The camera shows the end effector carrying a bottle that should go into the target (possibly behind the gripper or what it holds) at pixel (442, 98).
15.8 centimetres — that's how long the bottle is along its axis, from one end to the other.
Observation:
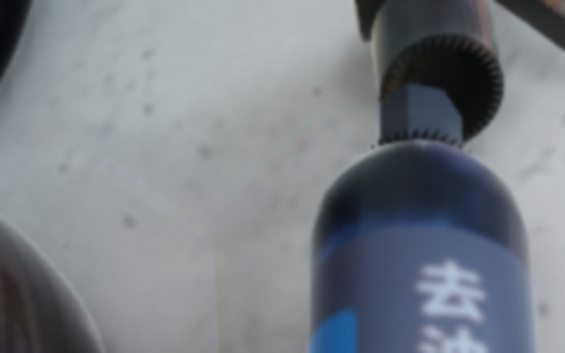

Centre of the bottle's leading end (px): [418, 124]
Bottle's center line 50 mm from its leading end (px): [422, 312]
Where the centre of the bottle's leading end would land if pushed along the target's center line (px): [416, 112]

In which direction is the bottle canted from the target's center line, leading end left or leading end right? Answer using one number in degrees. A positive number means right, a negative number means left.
6

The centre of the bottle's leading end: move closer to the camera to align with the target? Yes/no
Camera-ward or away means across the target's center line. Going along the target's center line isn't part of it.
Yes

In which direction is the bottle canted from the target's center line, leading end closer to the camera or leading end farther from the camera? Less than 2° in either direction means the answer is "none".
Farther
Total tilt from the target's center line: 7°
